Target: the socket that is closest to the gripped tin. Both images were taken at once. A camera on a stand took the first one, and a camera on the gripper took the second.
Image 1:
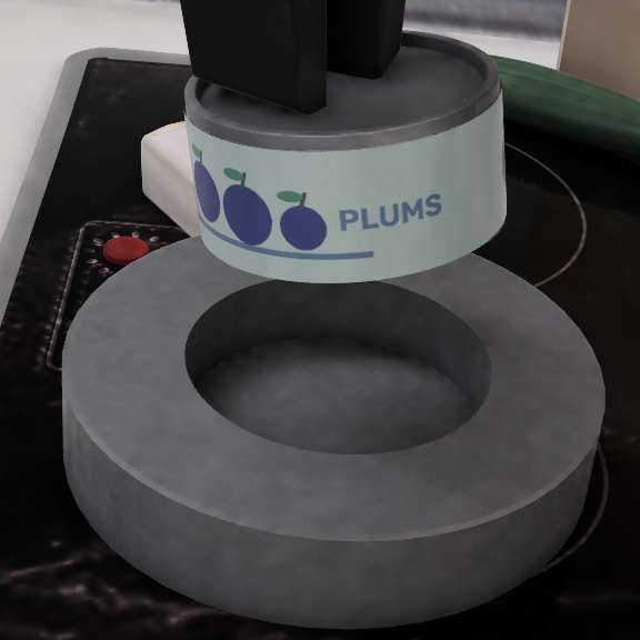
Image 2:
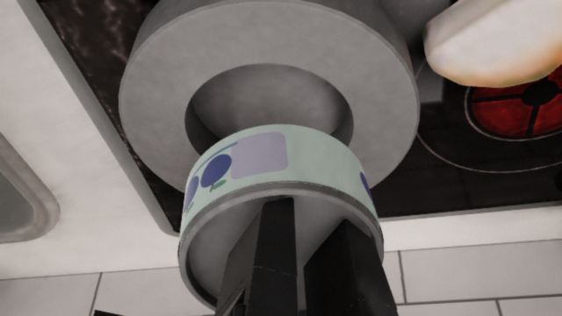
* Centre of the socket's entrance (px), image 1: (340, 357)
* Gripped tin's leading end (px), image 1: (354, 214)
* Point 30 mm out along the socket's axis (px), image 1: (352, 241)
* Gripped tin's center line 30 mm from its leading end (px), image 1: (342, 77)
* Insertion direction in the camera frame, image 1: [-0.14, 0.82, 0.55]
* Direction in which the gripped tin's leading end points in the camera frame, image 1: [0.04, 0.88, 0.48]
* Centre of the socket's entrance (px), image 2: (269, 130)
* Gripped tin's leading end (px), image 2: (276, 198)
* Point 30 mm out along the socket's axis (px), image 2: (266, 190)
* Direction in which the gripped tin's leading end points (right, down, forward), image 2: [-0.06, -0.62, 0.78]
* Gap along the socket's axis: 34.3 mm
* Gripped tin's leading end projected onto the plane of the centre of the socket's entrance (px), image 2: (278, 129)
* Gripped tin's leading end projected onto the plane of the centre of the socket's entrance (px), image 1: (341, 347)

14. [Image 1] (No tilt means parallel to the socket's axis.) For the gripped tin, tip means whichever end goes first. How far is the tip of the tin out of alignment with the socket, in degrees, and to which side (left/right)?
10 degrees, right

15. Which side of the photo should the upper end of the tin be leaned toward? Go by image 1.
The right.

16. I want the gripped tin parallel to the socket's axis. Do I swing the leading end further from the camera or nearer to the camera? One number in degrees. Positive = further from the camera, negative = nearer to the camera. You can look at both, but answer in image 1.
6

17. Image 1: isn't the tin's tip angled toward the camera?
yes

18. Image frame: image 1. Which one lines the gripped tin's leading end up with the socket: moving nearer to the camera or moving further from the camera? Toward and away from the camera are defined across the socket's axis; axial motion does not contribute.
Nearer

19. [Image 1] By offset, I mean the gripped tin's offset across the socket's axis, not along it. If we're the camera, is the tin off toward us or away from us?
away from us

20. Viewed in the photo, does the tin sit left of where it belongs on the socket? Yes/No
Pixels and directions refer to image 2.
No

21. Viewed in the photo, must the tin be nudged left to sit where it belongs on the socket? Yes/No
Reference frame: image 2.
Yes
